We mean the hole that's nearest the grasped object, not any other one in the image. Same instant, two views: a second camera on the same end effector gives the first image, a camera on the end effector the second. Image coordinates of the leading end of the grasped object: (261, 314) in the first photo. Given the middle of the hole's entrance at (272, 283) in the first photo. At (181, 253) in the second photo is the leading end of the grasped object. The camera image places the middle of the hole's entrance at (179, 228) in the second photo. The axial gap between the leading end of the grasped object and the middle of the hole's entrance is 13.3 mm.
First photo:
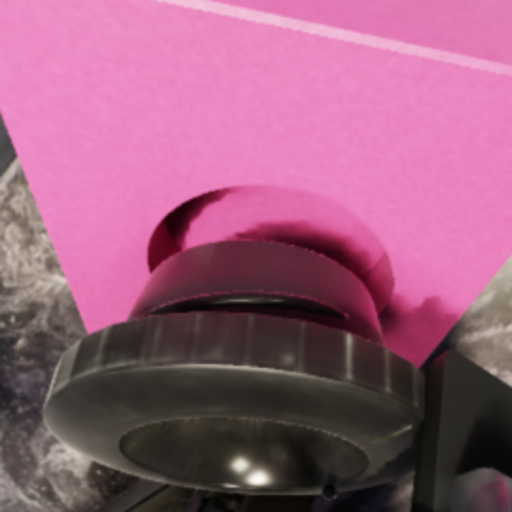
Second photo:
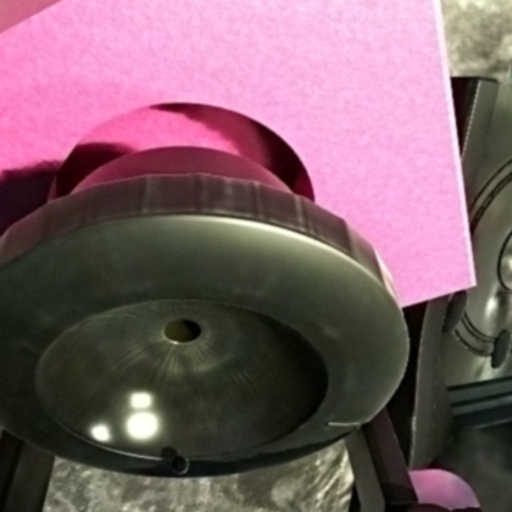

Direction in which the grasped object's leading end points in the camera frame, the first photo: [0.04, -0.87, 0.50]
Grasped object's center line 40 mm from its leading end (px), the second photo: (182, 386)
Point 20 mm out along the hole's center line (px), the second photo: (180, 280)
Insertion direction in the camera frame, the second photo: [-0.03, -0.73, 0.68]
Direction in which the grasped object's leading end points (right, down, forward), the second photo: [-0.01, -0.75, 0.67]
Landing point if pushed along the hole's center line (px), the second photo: (180, 219)
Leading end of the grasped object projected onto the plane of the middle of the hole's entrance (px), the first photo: (264, 278)
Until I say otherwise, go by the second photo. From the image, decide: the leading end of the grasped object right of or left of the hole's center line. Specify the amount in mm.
Right, 1 mm
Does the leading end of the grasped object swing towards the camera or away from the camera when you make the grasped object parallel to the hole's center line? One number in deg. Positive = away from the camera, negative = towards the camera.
1
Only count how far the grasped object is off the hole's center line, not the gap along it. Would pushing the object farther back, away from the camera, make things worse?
No
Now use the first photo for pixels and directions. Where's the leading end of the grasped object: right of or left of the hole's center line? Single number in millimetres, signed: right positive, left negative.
-2
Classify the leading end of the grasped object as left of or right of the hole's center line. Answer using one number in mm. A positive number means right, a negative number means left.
-2
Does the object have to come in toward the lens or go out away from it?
out
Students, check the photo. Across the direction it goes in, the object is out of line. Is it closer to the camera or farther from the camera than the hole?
Closer
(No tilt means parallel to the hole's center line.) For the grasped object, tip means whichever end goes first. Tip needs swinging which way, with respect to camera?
Away from the camera.
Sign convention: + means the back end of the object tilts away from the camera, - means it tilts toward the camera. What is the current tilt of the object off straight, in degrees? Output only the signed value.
+2
